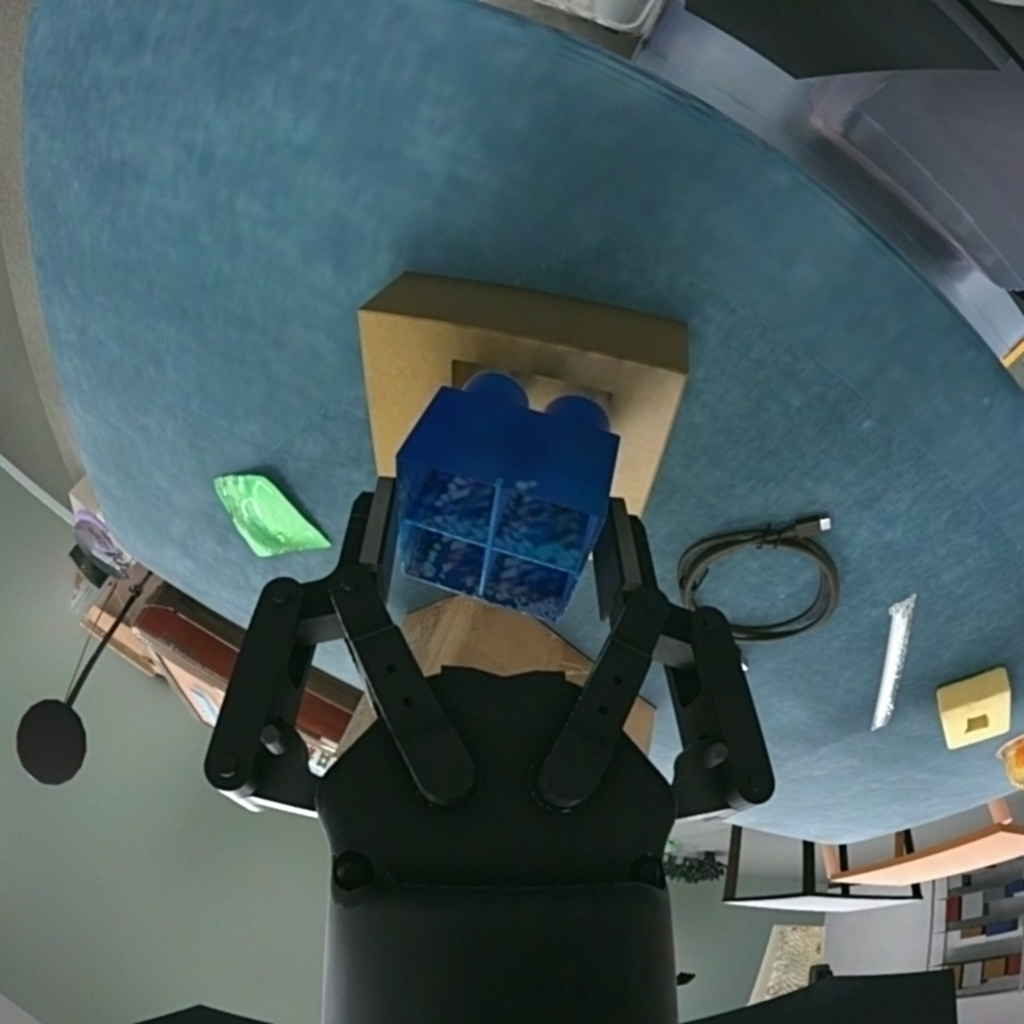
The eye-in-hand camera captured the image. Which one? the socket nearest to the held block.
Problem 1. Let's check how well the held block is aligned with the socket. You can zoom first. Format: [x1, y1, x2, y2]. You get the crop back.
[450, 170, 840, 560]
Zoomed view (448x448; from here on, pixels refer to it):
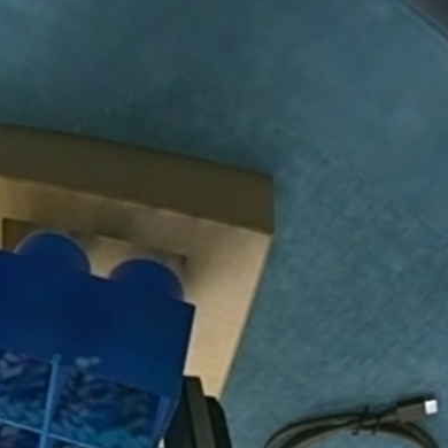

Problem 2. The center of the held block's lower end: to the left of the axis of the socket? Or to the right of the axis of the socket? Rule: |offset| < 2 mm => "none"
right

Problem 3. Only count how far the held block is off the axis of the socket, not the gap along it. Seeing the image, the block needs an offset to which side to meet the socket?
The left

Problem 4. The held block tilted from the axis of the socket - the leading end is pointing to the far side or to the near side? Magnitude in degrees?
1.2° to the near side

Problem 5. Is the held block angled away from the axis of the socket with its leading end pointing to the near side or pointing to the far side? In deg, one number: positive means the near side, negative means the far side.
1.2

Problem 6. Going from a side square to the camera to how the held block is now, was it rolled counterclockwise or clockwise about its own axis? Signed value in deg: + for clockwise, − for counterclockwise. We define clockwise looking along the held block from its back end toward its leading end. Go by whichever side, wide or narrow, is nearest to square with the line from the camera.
-7.2

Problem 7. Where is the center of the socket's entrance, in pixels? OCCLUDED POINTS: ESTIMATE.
[84, 309]

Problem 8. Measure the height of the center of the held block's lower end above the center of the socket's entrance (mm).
12.7

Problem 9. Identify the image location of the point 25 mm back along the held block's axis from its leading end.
[73, 357]

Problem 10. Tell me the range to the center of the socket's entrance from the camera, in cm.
22.9 cm

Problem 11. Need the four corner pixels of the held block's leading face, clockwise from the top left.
[21, 221], [193, 268], [152, 386], [10, 344]

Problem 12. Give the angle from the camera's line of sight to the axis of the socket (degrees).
40.1

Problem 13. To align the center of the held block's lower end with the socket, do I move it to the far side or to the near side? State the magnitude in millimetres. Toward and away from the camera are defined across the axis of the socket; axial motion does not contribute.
11.9 mm to the far side

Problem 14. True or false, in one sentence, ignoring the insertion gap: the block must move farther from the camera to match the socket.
True, it must move farther from the camera.

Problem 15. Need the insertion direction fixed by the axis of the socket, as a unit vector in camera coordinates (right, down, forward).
[0.27, -0.69, 0.67]

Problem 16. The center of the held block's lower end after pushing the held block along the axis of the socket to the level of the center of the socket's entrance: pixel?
[100, 289]

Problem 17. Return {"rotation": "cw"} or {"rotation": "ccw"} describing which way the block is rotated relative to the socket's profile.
{"rotation": "cw"}

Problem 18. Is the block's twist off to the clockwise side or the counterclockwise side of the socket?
clockwise

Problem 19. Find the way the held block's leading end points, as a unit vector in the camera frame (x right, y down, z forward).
[0.27, -0.71, 0.65]

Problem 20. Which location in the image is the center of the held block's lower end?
[92, 309]

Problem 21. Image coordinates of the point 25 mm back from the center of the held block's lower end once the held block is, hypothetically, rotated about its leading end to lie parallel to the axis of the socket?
[73, 356]
